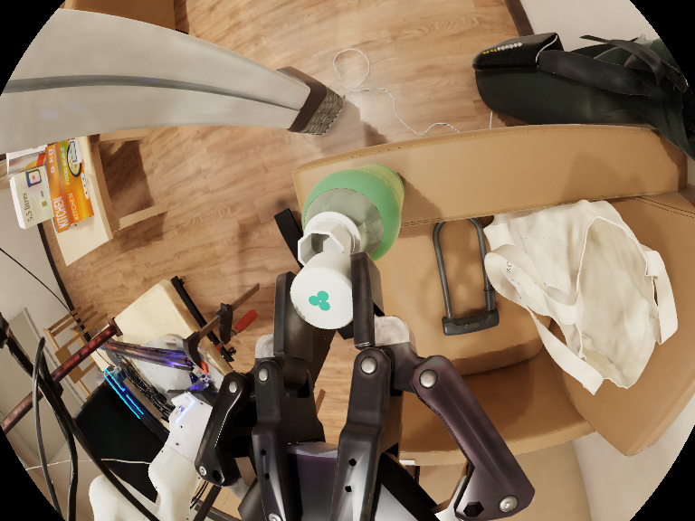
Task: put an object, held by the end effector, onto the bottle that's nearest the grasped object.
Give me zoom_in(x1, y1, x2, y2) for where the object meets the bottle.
zoom_in(270, 180, 430, 340)
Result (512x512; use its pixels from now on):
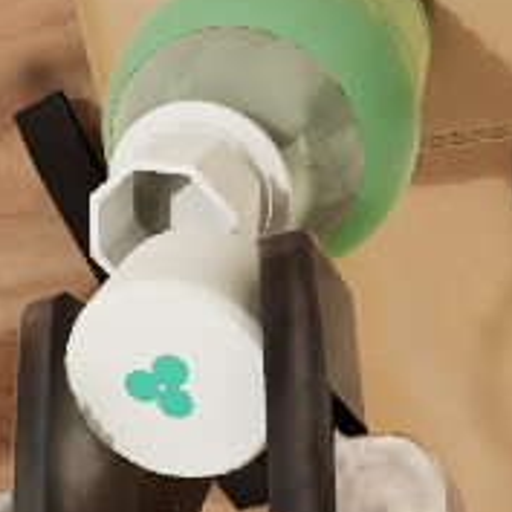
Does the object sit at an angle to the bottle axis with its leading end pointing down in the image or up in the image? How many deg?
Down, 1°
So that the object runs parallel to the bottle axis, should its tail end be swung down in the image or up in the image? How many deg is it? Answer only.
Down, 1°
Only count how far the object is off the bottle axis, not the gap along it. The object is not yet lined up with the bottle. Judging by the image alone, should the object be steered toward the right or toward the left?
Toward the left
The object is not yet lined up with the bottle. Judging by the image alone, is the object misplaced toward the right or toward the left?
Toward the right
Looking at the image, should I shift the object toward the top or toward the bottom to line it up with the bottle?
Shift it toward the top of the image.
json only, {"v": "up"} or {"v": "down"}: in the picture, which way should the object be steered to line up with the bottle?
{"v": "up"}
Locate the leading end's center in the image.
(206, 322)
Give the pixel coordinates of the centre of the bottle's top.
(160, 236)
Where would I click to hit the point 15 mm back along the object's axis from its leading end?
(178, 374)
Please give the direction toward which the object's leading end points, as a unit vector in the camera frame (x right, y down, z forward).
[0.20, -0.39, 0.90]
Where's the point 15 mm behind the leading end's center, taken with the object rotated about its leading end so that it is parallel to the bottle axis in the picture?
(175, 375)
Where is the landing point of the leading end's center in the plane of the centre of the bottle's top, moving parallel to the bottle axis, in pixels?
(214, 308)
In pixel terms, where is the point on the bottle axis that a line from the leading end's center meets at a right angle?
(150, 248)
